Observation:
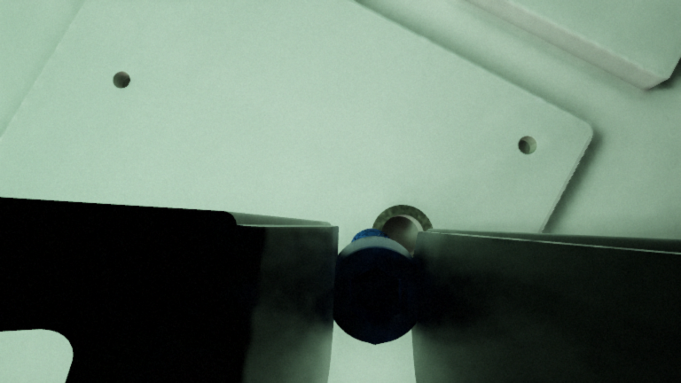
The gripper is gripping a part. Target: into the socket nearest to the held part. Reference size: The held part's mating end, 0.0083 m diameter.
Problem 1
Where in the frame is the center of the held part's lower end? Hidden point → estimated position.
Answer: (371, 249)

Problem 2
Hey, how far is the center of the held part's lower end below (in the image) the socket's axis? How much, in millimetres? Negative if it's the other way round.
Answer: 2.6

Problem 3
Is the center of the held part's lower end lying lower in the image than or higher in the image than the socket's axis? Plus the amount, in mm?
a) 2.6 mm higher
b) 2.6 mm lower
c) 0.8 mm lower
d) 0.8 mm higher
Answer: b

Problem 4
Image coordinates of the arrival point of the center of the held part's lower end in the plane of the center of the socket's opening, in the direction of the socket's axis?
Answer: (370, 248)

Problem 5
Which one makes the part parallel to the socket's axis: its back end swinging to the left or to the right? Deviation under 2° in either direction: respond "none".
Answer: none

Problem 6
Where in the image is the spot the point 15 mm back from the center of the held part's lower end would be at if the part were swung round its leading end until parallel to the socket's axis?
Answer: (372, 252)

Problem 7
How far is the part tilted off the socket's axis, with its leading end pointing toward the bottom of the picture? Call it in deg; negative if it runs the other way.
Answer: -10

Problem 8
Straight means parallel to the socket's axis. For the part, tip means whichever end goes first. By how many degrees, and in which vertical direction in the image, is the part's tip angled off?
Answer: 10° up

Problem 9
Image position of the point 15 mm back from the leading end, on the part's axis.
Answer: (372, 269)

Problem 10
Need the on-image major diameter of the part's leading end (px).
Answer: 44

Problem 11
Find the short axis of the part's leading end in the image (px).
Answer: 43

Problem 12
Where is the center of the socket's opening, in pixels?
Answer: (402, 236)

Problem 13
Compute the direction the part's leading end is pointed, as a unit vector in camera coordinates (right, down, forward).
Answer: [0.05, -0.08, 1.00]
